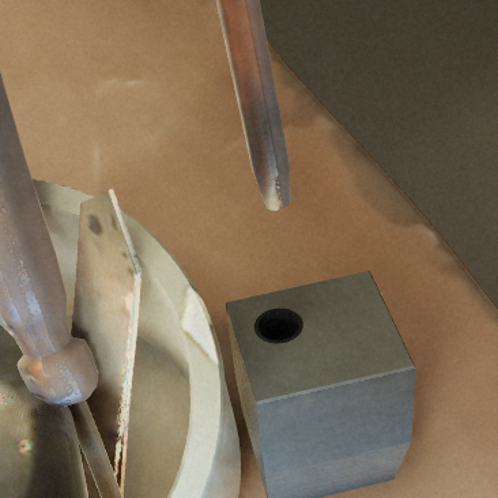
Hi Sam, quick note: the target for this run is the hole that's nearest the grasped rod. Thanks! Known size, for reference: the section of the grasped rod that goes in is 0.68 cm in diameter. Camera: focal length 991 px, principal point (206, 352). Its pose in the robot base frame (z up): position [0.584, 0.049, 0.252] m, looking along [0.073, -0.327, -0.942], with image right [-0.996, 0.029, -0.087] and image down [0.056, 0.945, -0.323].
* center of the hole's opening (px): (278, 325)
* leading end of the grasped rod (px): (278, 203)
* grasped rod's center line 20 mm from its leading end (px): (258, 106)
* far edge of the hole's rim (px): (277, 311)
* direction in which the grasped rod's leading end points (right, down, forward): [0.21, 0.75, 0.63]
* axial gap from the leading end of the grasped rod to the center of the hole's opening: 32 mm
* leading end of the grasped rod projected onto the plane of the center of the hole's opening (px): (287, 321)
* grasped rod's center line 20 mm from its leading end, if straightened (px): (271, 112)
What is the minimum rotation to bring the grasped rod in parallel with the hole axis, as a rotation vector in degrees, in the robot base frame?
[-7, -5, -2]
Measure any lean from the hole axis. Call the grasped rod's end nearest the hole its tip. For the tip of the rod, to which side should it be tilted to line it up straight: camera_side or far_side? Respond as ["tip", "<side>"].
["tip", "far_side"]
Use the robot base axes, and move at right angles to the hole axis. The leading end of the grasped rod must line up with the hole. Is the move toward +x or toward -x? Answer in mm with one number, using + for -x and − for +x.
-2
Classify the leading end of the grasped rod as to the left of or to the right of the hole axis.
right
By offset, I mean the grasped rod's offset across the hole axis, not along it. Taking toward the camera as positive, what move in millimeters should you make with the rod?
1 mm
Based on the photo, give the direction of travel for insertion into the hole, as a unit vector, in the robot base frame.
[-0.02, 0.40, -0.92]
